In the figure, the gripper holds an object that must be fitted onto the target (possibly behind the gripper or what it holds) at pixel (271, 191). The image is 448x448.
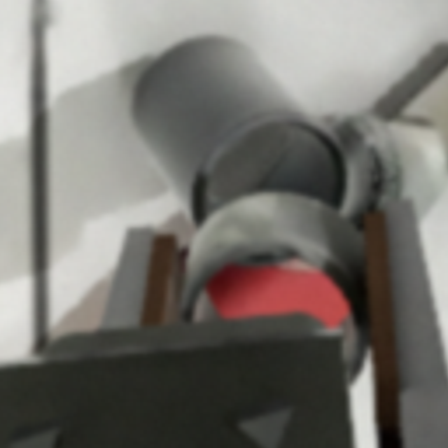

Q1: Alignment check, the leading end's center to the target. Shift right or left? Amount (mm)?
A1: right, 4.1 mm

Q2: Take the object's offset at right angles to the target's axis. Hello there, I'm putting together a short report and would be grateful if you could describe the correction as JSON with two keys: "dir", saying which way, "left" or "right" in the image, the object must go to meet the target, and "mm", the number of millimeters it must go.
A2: {"dir": "right", "mm": 4.1}

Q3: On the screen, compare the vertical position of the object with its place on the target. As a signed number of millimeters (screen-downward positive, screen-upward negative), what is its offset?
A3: +5.6 mm

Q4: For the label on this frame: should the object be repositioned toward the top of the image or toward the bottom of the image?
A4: Top
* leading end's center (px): (280, 274)
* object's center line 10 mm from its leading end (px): (277, 302)
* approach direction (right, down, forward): [-0.27, -0.37, 0.89]
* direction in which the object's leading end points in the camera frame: [0.09, -0.37, 0.93]
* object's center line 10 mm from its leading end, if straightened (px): (303, 303)
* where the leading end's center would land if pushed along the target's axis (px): (244, 228)
